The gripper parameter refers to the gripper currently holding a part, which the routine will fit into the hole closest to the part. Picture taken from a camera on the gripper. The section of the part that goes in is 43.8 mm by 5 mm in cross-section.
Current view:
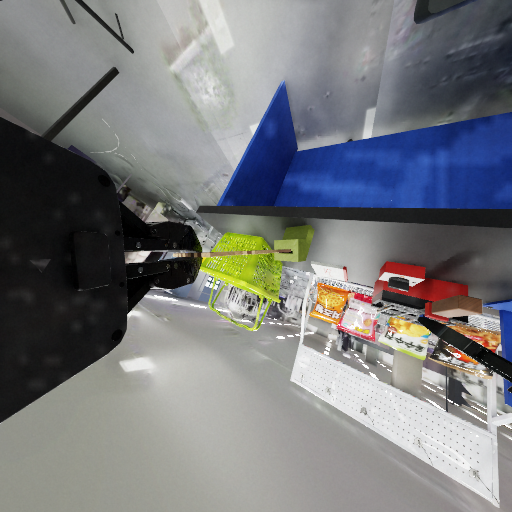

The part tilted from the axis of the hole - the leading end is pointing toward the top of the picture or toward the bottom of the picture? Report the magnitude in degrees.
0.2 degrees down
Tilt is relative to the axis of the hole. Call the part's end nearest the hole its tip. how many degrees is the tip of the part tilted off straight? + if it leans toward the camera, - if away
-1.9°
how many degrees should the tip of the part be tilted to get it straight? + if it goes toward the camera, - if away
+1.9°
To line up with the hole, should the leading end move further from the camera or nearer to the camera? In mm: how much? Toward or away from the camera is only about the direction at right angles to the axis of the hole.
Can't tell exactly from this view: probably between 5 mm further and 18 mm further. A closer look or another angle would help.
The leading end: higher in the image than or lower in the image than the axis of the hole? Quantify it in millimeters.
Can't tell exactly from this view: somewhere between 8 mm higher and 2 mm lower. I'd look again from closer, or from another side.
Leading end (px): (277, 250)
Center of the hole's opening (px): (284, 252)
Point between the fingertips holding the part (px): (199, 254)
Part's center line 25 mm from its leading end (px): (270, 250)
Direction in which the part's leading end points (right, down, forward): [0.73, -0.05, 0.68]
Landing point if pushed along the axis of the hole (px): (288, 250)
